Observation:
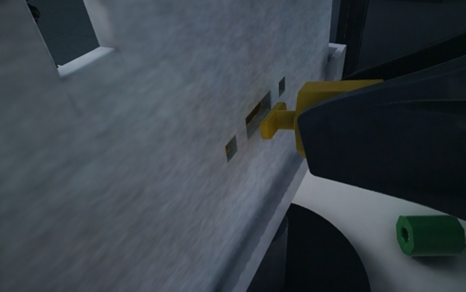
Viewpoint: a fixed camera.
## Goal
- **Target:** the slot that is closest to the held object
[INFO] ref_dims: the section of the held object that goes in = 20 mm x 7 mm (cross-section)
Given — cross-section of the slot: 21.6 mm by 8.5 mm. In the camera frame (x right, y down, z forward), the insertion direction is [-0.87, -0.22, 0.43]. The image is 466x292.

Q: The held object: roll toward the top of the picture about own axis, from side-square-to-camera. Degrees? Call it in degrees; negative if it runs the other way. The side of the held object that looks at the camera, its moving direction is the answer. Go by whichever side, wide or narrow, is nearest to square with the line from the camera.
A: -24.6

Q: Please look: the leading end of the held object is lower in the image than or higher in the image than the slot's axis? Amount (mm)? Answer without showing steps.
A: 1.5 mm lower

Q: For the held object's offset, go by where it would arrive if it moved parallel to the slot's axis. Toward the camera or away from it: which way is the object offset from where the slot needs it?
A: Toward

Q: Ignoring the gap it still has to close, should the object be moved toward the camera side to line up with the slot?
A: No

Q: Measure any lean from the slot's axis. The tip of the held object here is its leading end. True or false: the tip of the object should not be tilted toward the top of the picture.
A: False

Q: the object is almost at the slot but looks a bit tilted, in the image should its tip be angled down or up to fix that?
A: its tip should be angled up.

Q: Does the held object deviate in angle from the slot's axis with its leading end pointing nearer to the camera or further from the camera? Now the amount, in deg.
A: 0.5° further

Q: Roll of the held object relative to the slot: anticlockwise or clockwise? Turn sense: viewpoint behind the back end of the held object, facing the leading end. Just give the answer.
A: clockwise

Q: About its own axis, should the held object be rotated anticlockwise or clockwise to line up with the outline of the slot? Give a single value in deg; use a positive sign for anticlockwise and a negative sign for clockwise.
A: 8.1

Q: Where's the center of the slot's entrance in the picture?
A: [259, 114]

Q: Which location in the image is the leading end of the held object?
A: [268, 119]

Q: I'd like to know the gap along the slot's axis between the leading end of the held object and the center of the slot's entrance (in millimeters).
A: 4.9

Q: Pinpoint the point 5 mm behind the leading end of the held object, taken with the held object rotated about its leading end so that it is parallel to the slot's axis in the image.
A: [281, 122]

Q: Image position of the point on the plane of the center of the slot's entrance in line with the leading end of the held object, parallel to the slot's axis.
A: [256, 117]
